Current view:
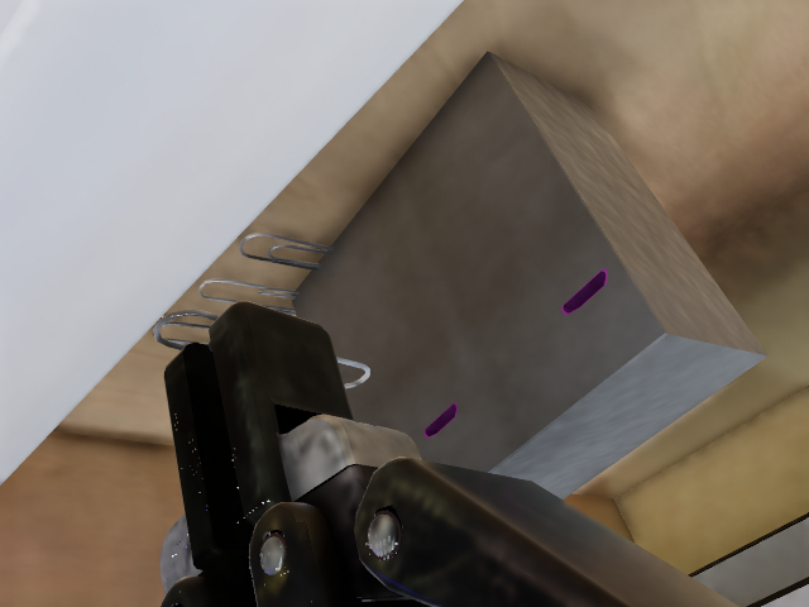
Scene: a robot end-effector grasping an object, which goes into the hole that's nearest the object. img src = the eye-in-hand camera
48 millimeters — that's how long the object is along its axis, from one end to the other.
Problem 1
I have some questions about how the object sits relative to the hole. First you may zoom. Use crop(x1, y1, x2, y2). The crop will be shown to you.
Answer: crop(320, 250, 570, 500)
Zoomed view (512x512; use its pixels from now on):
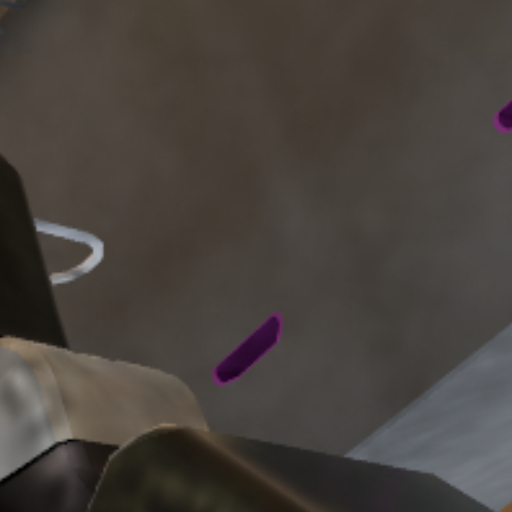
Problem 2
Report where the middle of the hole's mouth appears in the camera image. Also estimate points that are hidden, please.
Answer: (248, 352)
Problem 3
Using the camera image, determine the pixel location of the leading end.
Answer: (89, 268)
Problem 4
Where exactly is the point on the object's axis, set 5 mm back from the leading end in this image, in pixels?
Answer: (54, 258)
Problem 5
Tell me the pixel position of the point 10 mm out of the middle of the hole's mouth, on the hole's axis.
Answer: (182, 348)
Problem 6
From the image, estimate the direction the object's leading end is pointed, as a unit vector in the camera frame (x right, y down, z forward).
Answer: [0.66, 0.26, 0.71]
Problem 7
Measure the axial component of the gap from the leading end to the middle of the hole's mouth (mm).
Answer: 28
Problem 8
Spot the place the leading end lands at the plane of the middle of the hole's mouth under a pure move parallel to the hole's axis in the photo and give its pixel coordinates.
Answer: (288, 288)
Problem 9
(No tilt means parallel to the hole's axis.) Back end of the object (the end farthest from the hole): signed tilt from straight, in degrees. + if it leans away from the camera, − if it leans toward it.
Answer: -7°
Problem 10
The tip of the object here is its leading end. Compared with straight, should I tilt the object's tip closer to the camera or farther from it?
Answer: Closer to the camera.
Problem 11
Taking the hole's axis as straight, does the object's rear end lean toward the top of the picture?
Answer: Yes
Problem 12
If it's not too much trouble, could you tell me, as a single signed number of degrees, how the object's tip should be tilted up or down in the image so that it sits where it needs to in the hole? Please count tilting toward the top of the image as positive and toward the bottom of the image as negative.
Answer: +7°
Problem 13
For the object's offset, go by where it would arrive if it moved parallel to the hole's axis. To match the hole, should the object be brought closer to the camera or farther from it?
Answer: Farther
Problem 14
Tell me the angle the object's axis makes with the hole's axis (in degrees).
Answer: 10
